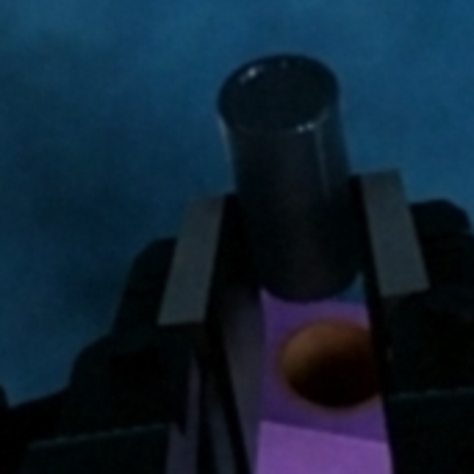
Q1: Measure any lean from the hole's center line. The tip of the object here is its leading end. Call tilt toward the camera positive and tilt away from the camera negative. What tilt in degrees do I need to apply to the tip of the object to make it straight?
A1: +4°
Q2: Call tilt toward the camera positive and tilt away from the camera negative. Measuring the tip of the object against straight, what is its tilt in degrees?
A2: -4°
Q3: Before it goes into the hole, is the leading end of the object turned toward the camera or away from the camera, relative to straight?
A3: away
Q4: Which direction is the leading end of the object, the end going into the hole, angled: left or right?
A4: right
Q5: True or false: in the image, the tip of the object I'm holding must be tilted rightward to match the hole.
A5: False
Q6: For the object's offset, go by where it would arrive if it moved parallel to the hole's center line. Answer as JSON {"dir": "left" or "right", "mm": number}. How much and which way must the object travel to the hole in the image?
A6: {"dir": "right", "mm": 4}
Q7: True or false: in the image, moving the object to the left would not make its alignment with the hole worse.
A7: False
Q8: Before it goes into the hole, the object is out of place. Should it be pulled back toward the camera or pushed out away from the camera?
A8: Pulled back
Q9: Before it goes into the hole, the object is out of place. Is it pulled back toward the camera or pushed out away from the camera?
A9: Pushed out
